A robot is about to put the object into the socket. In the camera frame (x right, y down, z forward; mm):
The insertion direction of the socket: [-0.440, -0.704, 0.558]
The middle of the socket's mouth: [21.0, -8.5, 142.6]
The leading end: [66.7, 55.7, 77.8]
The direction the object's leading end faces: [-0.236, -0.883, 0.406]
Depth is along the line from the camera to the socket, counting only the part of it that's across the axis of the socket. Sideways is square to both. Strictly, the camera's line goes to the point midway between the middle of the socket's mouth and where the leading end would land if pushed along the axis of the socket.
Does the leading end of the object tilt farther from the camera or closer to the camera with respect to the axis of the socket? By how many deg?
5.5 degrees closer
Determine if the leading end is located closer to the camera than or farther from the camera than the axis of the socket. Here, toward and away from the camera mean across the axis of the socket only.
Closer
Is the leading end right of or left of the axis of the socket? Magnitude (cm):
0.67 cm right
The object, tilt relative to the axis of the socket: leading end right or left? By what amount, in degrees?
17.1 degrees right
